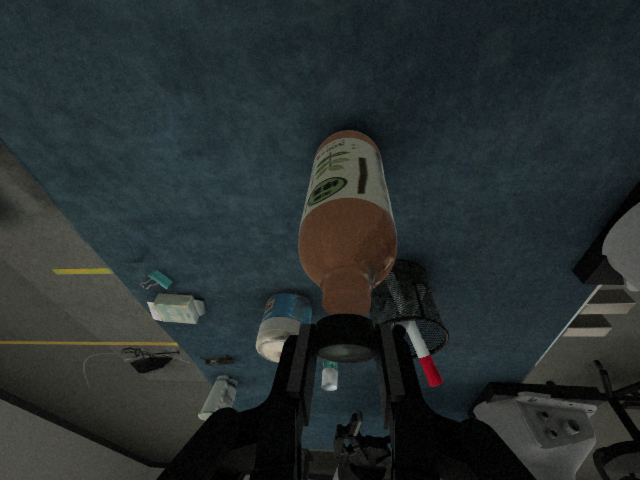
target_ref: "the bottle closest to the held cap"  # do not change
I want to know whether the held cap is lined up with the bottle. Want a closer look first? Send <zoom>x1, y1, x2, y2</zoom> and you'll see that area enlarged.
<zoom>300, 280, 400, 380</zoom>
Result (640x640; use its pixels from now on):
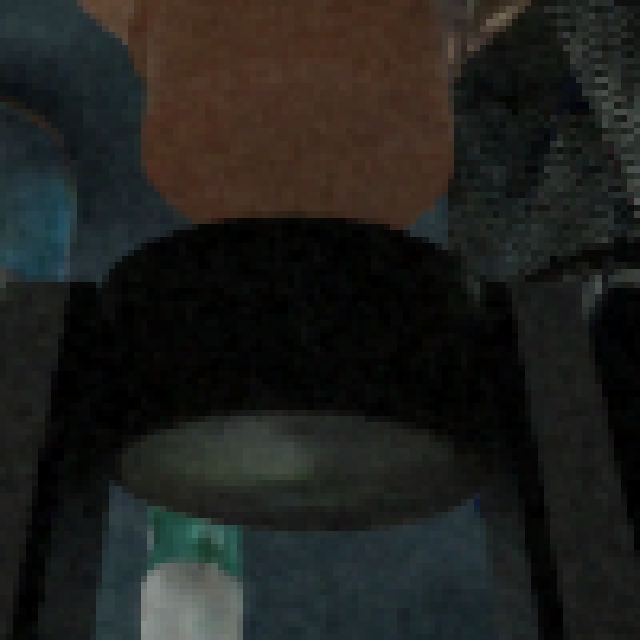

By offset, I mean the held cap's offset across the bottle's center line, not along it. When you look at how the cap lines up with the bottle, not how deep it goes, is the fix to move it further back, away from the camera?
No

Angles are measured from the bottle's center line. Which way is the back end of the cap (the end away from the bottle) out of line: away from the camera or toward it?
Away from the camera

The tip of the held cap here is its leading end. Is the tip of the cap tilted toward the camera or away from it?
toward

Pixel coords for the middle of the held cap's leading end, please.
(290, 290)

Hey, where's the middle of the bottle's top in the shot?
(298, 160)

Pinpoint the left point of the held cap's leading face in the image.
(101, 281)

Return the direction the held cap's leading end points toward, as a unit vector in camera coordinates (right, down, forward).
[0.08, -0.75, 0.66]

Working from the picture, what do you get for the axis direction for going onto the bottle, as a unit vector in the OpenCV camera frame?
[0.08, -0.64, 0.76]

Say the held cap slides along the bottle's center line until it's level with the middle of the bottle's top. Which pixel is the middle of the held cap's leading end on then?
(291, 181)

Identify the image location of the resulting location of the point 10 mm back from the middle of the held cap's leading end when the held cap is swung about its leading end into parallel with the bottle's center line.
(289, 407)
